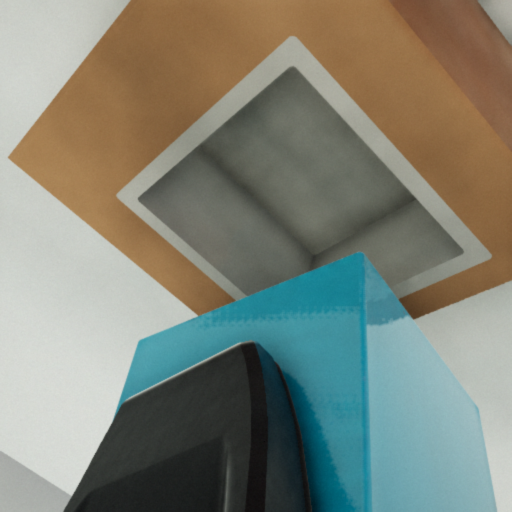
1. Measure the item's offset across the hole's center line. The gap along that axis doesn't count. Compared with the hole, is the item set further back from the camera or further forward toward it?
Further back

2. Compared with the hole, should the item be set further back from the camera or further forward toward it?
Further forward

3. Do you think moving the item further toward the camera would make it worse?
No

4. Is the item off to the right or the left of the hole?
It's off to the right.

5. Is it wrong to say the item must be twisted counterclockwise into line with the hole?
No

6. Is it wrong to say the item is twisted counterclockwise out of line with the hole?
Yes

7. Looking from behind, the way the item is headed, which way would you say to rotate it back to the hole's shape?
Counterclockwise.

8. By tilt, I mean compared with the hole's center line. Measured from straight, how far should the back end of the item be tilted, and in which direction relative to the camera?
2°, away from the camera

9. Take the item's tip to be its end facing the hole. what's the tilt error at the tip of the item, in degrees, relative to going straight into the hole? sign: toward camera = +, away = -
-2°

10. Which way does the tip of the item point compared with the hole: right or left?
Left

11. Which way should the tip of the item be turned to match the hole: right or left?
Right

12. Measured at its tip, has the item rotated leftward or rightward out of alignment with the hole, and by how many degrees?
Leftward, 10°
